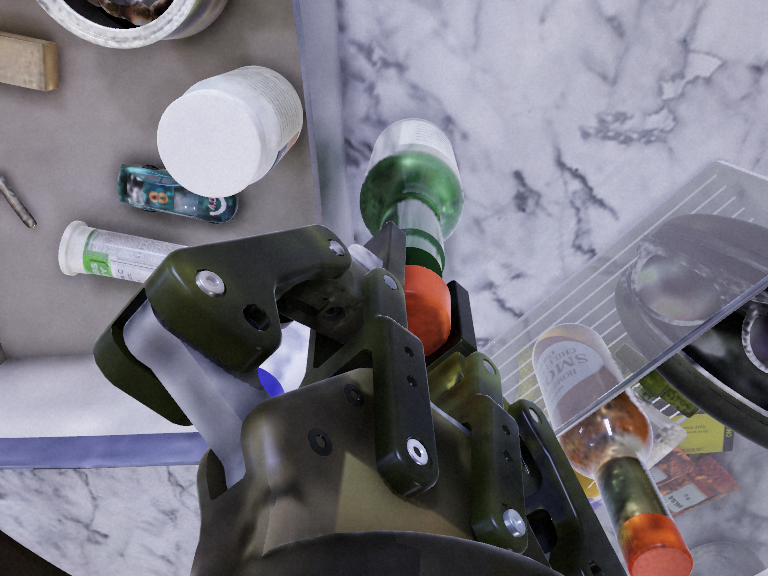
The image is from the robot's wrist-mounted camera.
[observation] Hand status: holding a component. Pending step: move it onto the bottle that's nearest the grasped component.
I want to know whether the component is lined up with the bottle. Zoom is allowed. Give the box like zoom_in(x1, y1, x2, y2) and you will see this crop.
zoom_in(350, 220, 510, 380)
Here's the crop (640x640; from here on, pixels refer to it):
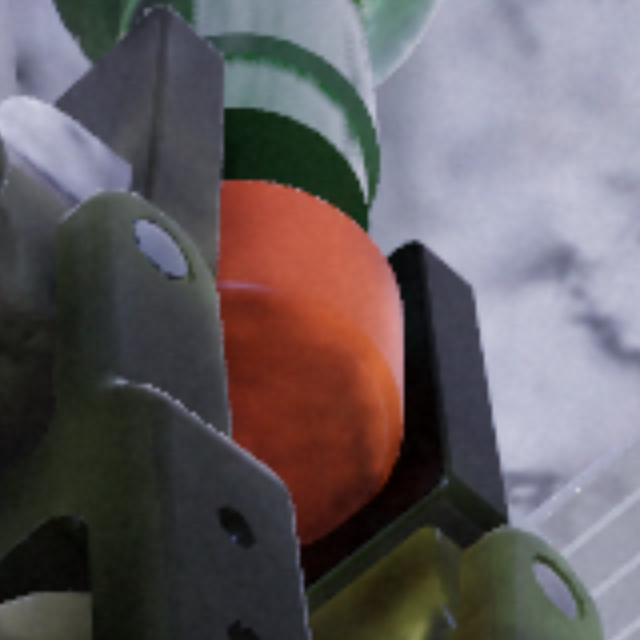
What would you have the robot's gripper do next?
Swing the component's back end 2° right and 7° toward the camera, pivoting on its leading end. Then push it straight on.
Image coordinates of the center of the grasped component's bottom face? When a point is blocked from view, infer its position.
(239, 316)
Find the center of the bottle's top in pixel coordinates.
(237, 230)
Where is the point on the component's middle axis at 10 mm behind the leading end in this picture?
(232, 389)
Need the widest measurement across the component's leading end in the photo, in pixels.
324 px
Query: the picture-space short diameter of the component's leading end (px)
267 px
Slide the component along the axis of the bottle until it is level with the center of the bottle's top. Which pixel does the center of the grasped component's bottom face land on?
(241, 231)
